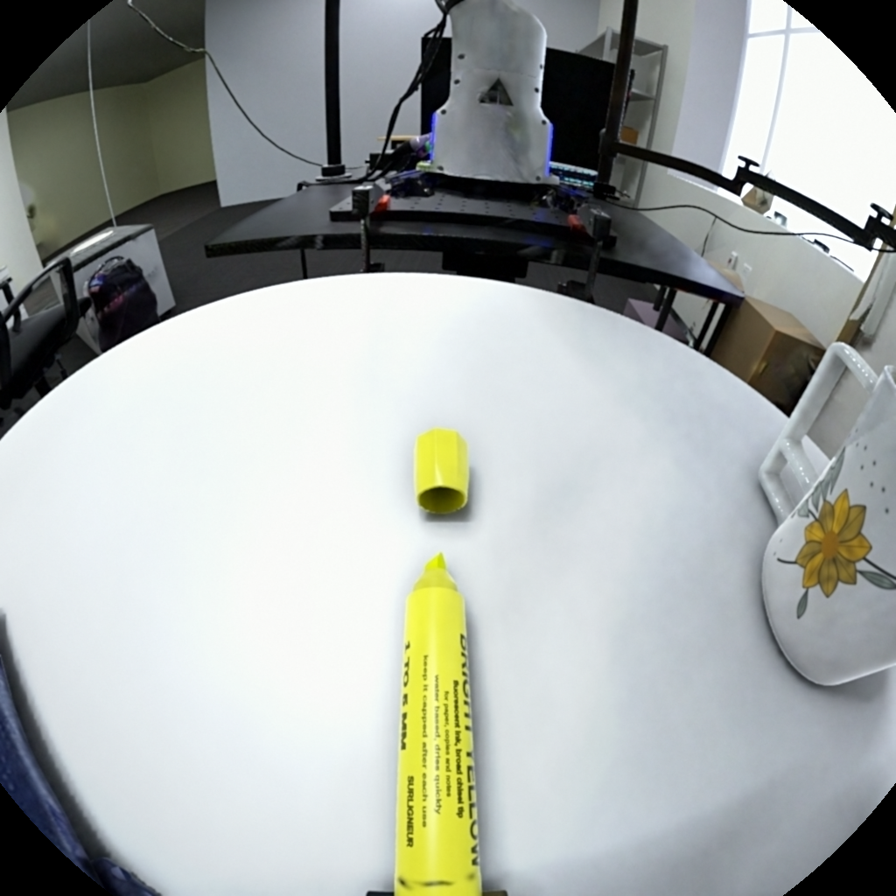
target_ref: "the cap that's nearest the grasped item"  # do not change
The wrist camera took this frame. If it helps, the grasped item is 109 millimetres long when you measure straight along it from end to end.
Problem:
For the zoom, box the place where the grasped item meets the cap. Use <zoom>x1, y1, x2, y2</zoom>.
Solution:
<zoom>320, 460, 560, 700</zoom>
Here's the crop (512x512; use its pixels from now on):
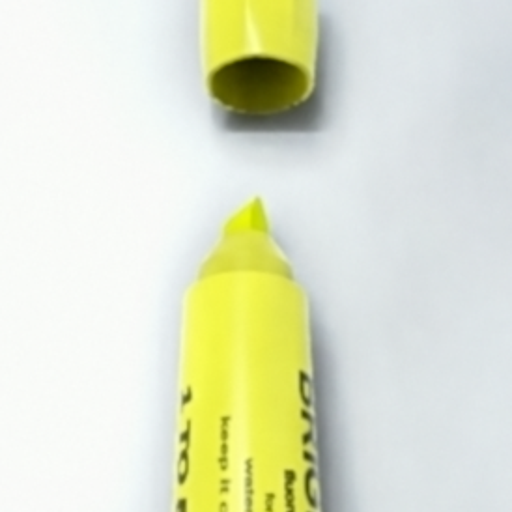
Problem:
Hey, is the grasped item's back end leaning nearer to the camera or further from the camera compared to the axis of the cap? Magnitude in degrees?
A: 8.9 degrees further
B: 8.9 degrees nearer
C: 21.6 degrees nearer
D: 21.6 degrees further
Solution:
B
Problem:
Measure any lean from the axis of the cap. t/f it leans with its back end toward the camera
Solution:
true
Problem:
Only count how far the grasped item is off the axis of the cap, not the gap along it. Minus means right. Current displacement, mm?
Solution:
1.8 mm
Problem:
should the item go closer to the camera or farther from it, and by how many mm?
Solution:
closer to the camera, 4.4 mm
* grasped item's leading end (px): (248, 201)
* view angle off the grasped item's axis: 54.9 degrees
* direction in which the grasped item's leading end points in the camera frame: [-0.02, -0.63, 0.78]
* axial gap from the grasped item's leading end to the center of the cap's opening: 16.8 mm
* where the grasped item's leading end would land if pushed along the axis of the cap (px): (247, 102)
